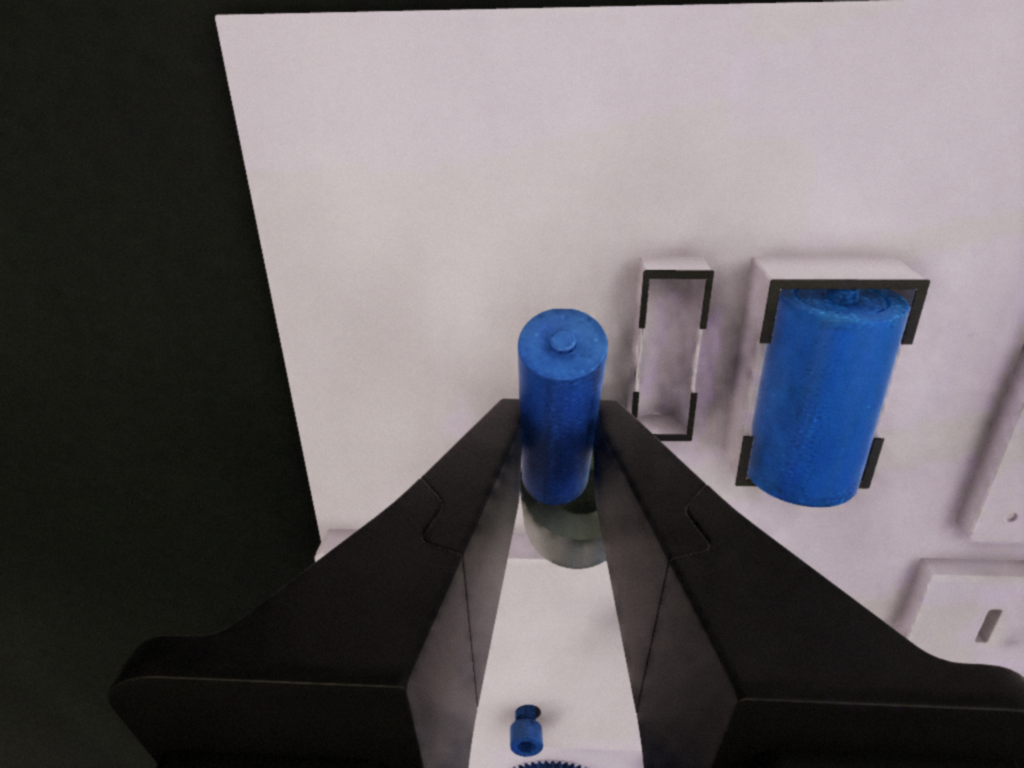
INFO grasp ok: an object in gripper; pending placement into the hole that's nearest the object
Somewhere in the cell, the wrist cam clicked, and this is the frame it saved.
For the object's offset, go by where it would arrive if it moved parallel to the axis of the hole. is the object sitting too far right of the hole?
no
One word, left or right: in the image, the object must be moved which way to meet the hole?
right
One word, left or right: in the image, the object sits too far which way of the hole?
left
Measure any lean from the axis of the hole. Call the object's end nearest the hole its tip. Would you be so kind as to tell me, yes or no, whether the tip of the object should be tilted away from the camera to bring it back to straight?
Yes
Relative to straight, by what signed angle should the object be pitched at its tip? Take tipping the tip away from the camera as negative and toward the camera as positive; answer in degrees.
-6°
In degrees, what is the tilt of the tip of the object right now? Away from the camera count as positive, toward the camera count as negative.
-6°
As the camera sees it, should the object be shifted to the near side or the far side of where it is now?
the far side
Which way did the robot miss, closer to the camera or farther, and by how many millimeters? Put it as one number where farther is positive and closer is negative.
-0.9 mm
